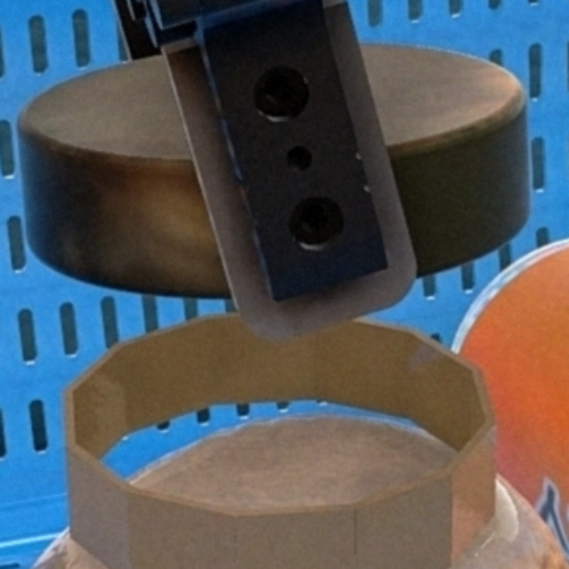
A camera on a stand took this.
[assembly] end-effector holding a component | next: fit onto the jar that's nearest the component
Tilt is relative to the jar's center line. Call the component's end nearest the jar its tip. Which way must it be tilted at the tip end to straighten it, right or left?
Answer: left

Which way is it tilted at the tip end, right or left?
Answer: right

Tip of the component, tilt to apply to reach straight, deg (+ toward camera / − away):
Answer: -9.3°

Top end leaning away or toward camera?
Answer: away

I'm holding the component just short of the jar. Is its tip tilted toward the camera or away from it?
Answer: Toward the camera.

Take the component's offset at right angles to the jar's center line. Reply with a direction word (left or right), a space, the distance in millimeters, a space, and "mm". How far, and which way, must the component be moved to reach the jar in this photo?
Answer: left 1 mm
